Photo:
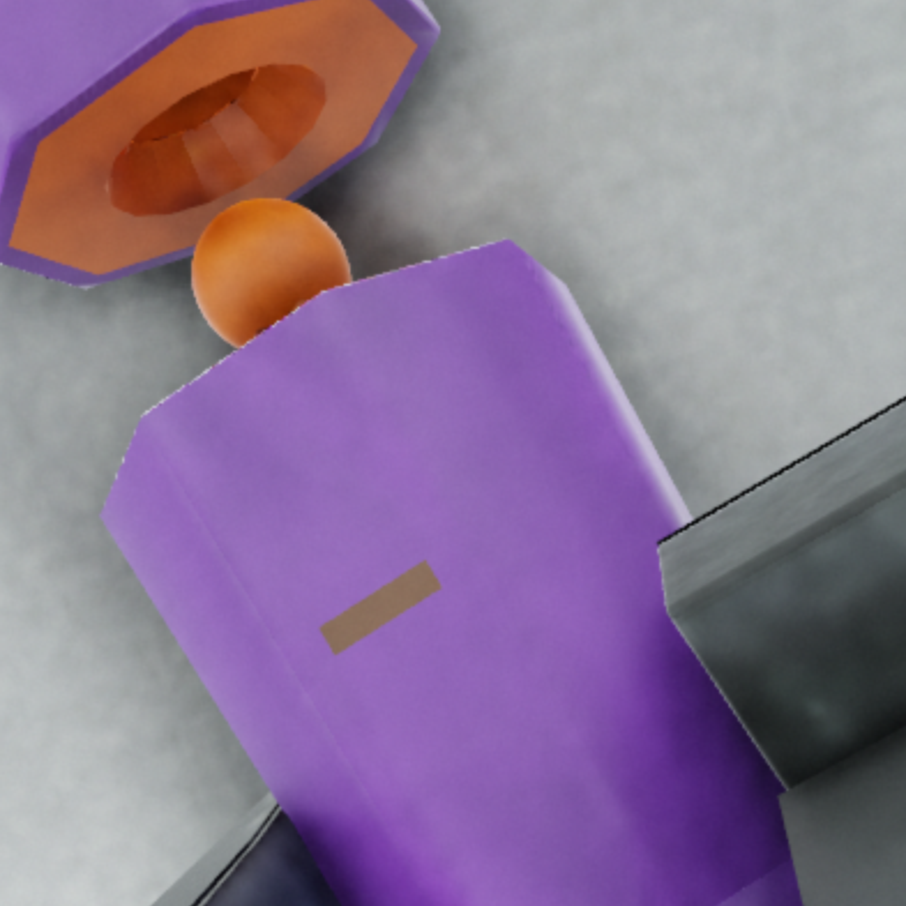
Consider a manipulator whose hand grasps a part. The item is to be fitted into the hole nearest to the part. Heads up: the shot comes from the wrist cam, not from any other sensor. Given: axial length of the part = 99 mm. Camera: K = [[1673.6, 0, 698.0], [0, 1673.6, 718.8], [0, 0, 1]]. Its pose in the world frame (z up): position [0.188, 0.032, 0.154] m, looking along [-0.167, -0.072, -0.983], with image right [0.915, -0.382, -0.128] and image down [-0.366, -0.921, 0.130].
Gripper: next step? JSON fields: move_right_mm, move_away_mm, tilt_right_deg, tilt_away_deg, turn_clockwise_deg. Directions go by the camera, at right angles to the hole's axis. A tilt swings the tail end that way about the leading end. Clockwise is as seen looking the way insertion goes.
{"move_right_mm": 1.7, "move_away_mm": -0.3, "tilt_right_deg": 2, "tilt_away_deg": 4, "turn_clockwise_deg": 0}
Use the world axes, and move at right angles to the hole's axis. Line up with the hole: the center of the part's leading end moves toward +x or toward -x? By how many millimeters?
+x, 1.7 mm
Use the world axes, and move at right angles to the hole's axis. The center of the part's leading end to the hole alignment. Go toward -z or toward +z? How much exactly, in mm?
-z, 0.1 mm
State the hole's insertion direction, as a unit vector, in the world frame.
[-0.16, 0.99, -0.02]
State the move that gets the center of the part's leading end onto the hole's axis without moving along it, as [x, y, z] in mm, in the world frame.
[1.7, 0.3, -0.1]
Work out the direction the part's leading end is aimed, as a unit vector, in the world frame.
[-0.15, 0.98, -0.10]
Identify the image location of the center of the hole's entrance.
[218, 141]
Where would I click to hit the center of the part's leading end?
[234, 213]
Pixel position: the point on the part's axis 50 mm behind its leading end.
[587, 822]
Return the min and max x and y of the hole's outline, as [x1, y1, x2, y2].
[111, 66, 319, 210]
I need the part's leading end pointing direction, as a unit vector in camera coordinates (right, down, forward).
[-0.50, -0.86, 0.05]
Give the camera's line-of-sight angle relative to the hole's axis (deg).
67 degrees
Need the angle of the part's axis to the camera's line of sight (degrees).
65 degrees
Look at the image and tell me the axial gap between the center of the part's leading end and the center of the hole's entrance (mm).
4.9 mm
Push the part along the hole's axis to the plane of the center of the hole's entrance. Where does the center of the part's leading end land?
[198, 154]
